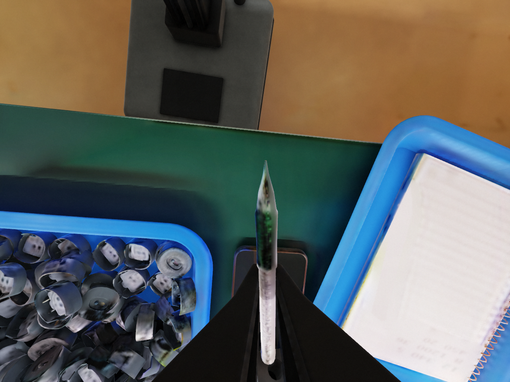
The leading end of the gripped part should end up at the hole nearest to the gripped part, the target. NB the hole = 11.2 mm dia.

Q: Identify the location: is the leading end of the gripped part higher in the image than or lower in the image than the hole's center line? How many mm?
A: 4 mm higher
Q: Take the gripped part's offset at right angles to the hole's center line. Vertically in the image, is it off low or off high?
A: High
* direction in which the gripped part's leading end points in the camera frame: [0.03, 0.90, 0.44]
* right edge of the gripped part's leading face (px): [275, 357]
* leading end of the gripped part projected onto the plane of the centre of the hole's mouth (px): [266, 361]
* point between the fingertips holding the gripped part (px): [266, 273]
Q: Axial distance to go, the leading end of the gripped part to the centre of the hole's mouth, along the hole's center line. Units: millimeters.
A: Can't tell exactly from nearly end-on: roughly 7 to 26 mm. A look from the side would help.
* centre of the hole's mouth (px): [276, 369]
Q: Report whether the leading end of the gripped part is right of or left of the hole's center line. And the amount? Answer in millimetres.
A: 6 mm left
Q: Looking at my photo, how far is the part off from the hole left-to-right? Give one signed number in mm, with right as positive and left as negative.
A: -6 mm
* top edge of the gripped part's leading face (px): [267, 349]
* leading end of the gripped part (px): [268, 357]
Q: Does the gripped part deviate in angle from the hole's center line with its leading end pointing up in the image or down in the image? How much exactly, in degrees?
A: 12° down
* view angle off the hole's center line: 15°
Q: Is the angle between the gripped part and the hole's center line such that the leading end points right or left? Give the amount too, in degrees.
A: 7° right
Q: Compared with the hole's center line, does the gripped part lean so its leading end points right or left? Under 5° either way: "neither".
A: right
